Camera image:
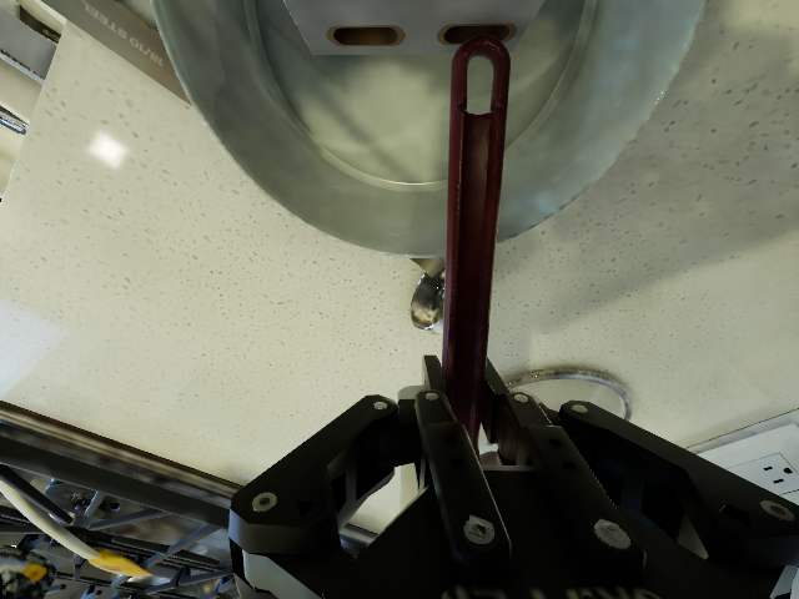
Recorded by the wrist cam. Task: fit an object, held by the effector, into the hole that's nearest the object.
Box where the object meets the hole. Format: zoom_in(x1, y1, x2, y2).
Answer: zoom_in(360, 0, 620, 260)
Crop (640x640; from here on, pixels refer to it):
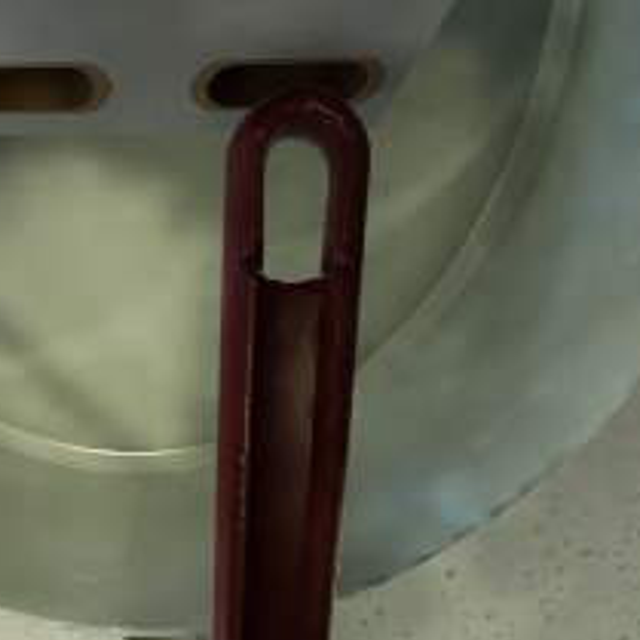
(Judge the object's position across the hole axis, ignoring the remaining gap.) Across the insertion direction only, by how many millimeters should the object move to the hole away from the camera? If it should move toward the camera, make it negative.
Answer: +4 mm
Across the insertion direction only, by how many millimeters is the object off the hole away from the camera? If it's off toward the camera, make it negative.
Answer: -4 mm
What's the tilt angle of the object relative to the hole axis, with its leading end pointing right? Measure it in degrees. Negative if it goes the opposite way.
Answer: 1
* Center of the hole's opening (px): (286, 85)
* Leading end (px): (301, 89)
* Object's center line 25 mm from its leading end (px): (290, 288)
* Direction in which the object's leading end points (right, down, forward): [0.01, -0.97, -0.23]
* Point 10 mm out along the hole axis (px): (283, 164)
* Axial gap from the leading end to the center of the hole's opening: 3 mm
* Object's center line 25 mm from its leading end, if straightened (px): (294, 287)
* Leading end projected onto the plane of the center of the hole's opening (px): (302, 67)
